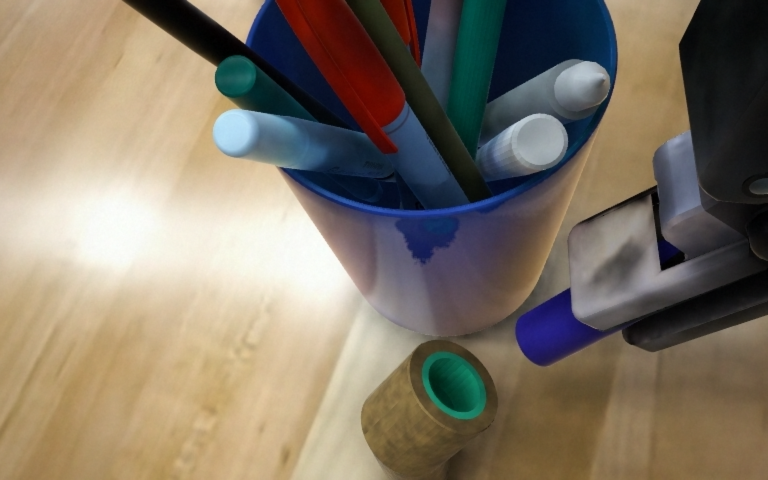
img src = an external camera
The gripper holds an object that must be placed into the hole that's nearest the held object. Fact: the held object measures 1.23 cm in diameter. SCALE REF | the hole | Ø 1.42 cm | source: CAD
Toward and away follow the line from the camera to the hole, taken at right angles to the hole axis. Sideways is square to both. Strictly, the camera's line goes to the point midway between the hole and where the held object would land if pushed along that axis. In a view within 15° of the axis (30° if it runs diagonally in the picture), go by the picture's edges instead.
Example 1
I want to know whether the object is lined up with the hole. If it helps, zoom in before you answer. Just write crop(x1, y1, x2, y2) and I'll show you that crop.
crop(400, 250, 630, 480)
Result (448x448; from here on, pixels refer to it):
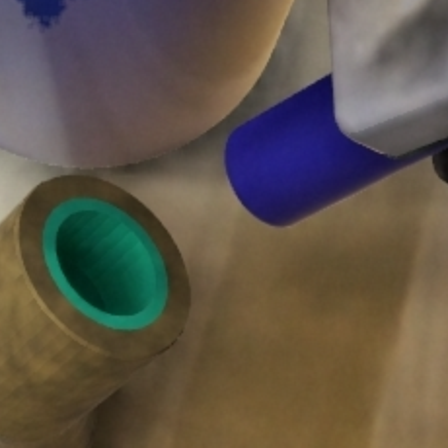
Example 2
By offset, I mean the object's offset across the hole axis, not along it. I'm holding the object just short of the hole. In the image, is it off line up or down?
down
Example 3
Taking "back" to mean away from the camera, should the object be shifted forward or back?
forward
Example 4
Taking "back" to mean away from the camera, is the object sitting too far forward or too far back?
too far back
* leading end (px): (262, 178)
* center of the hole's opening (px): (106, 262)
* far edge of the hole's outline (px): (136, 236)
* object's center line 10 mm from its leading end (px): (328, 141)
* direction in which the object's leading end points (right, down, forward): [-0.60, 0.47, 0.65]
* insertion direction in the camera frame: [-0.48, 0.59, 0.65]
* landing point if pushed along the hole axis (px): (143, 280)
